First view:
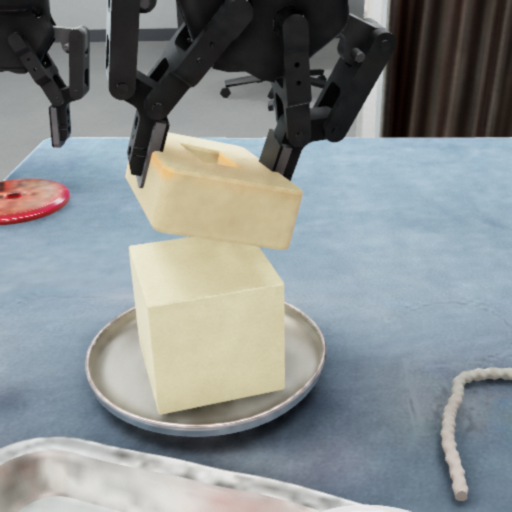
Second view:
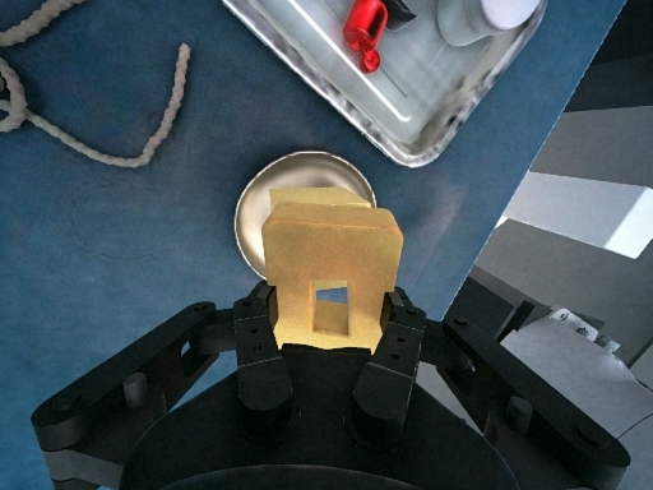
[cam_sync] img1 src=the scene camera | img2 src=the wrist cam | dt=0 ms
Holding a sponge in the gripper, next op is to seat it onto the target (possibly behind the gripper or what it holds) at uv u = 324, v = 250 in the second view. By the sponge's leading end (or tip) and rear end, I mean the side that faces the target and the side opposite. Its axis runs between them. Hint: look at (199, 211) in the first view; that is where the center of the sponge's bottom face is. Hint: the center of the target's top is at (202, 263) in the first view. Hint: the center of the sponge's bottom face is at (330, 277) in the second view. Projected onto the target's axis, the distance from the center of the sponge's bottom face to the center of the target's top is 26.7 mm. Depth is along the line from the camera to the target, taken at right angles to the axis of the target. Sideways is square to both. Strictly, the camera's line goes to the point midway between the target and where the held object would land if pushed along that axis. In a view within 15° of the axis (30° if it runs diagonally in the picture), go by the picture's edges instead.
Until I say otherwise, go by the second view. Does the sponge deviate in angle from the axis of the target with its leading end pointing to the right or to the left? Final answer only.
Right
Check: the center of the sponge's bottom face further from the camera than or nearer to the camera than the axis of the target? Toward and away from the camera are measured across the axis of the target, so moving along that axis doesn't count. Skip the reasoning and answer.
Further
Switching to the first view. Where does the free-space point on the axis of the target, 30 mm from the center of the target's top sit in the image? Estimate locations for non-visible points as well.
(199, 211)
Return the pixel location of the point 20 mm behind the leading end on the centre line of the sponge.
(207, 174)
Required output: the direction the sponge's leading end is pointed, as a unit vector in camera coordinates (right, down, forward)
[-0.23, 0.93, 0.28]
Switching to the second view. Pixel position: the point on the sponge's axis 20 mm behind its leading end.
(329, 297)
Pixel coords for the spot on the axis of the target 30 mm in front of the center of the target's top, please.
(335, 269)
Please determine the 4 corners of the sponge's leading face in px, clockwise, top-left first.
(274, 200), (394, 205), (372, 335), (284, 330)
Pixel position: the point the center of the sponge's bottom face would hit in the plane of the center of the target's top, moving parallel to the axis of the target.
(321, 260)
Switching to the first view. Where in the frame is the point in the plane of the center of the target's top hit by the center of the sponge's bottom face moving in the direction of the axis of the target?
(202, 256)
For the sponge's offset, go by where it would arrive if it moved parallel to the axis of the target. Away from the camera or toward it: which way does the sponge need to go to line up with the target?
toward
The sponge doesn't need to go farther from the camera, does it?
No, it doesn't.
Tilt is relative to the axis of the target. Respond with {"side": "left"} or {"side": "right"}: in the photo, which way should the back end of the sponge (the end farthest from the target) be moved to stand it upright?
{"side": "left"}
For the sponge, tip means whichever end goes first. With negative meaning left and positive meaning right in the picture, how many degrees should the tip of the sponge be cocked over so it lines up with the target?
15.3°
